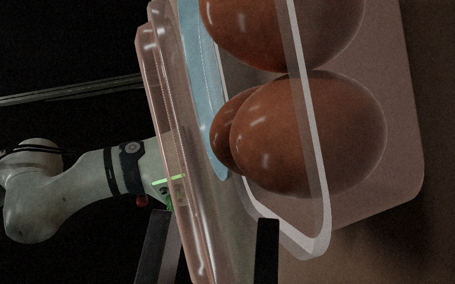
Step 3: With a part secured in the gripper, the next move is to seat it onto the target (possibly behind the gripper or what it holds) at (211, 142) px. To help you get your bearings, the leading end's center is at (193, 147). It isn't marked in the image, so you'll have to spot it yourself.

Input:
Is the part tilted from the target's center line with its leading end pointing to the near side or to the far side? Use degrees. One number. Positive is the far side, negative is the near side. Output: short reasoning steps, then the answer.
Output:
If it were straight, the part would be seen about 85° from end-on
It's seen about 86° from end-on
Its rear end leans 86 - 85 = 1° to the far side, so its leading end points to the near side
Answer: -1
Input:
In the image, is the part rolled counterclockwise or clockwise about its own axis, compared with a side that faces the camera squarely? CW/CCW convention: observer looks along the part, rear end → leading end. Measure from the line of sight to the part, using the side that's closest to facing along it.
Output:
clockwise
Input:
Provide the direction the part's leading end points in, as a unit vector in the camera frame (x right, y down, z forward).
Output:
[0.96, -0.23, 0.16]
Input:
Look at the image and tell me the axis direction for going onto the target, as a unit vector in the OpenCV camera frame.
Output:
[0.96, -0.21, 0.18]
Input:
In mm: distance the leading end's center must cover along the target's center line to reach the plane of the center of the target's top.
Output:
7.4 mm
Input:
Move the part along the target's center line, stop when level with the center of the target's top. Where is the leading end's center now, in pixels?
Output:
(210, 143)
